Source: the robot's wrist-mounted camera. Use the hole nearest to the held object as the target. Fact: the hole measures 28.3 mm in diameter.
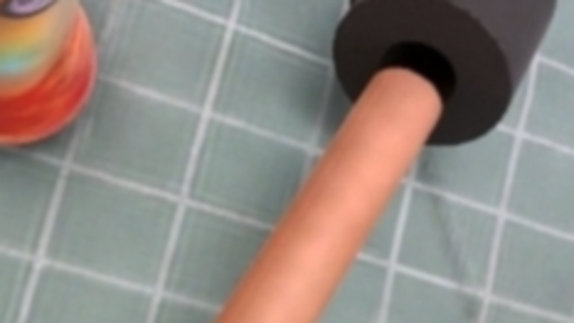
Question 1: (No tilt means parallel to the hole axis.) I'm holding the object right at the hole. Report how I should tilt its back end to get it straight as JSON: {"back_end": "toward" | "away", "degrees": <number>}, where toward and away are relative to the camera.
{"back_end": "toward", "degrees": 9}
